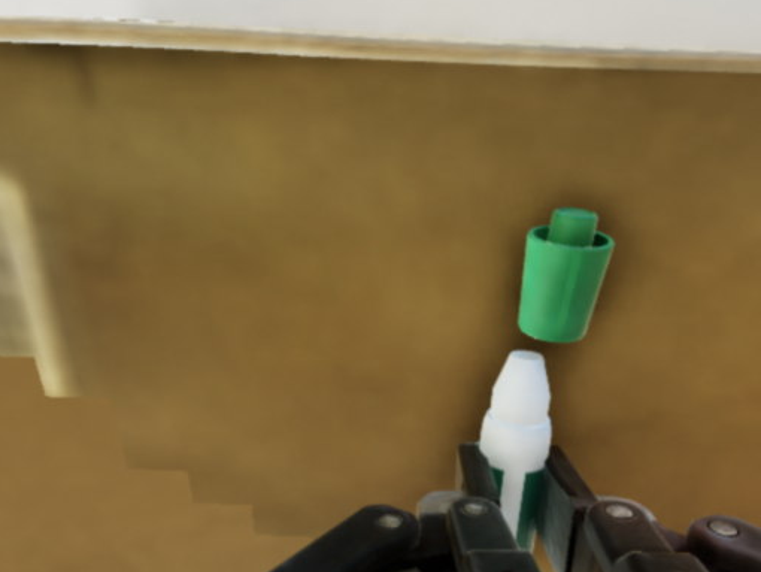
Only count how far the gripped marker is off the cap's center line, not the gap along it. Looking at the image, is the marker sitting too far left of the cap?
Yes
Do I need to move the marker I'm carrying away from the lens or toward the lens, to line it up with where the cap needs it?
I need to move it away from the lens.
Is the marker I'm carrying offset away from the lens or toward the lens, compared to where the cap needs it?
It's offset toward the lens.
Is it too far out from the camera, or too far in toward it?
Too far in toward the camera, 4 mm.
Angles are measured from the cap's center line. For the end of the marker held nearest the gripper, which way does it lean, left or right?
right
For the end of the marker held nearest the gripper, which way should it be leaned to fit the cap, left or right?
left
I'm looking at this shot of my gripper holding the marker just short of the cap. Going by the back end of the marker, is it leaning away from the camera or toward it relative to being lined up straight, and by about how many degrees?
Toward the camera, 9°
